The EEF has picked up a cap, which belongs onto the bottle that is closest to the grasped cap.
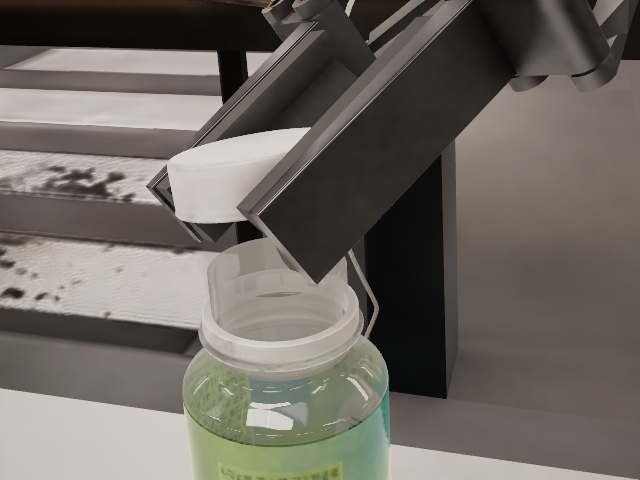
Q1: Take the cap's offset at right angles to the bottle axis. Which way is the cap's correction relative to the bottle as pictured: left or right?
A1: Right

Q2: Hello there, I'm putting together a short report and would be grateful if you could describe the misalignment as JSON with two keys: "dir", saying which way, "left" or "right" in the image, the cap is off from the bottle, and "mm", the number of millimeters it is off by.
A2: {"dir": "left", "mm": 2.5}

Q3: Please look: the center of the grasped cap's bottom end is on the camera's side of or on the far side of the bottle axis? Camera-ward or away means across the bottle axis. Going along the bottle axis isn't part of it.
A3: Camera's side

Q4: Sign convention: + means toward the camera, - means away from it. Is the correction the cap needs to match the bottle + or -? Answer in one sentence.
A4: The correction is -.

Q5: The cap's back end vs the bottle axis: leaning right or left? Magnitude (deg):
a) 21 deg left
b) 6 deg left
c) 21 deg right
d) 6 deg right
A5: b

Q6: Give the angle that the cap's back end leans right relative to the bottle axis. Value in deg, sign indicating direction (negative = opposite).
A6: -6

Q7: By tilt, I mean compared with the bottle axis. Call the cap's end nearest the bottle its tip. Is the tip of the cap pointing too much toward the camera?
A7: Yes

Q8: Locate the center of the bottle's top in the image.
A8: (277, 266)

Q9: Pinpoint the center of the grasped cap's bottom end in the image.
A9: (261, 197)

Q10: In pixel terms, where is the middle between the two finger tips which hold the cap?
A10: (220, 231)

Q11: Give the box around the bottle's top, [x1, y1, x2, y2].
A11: [206, 236, 347, 300]

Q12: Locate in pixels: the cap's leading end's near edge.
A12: (260, 218)

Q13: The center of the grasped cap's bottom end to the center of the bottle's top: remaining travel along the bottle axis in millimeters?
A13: 19.1 mm

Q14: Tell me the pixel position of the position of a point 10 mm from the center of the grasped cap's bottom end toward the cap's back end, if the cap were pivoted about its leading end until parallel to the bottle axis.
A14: (257, 157)

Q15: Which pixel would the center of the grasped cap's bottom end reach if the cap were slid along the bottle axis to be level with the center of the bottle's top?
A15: (266, 269)
